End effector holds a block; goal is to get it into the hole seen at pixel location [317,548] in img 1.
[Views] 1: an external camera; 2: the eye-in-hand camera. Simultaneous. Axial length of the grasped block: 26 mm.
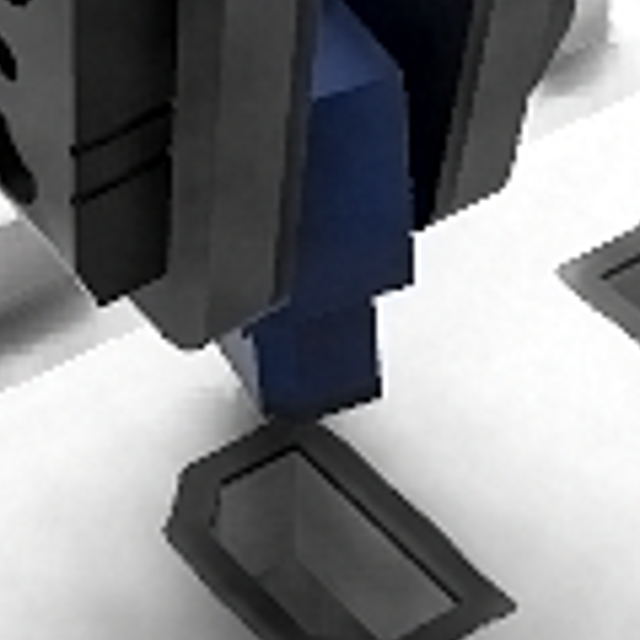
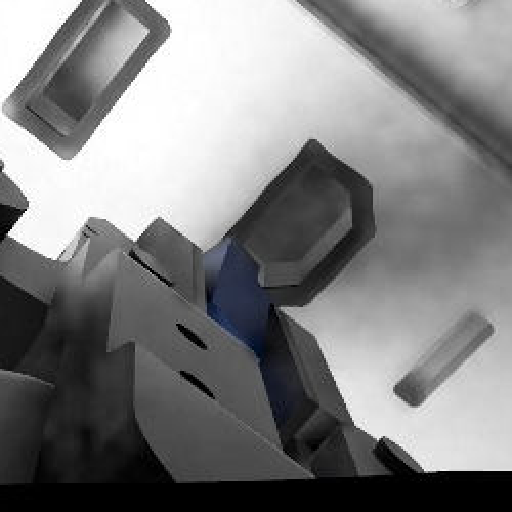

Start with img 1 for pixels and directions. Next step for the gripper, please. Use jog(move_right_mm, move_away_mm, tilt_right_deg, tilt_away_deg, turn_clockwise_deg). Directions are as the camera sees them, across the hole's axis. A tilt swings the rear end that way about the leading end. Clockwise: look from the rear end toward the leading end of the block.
jog(2.6, -13.5, 5, -4, 0)
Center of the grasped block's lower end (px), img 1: [282, 348]
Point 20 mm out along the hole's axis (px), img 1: [324, 326]
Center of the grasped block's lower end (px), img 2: [203, 285]
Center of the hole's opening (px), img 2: [297, 236]
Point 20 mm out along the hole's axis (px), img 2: [294, 284]
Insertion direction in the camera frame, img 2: [0.16, -0.30, 0.94]
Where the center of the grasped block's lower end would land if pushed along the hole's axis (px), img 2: [207, 272]
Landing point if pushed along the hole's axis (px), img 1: [282, 408]
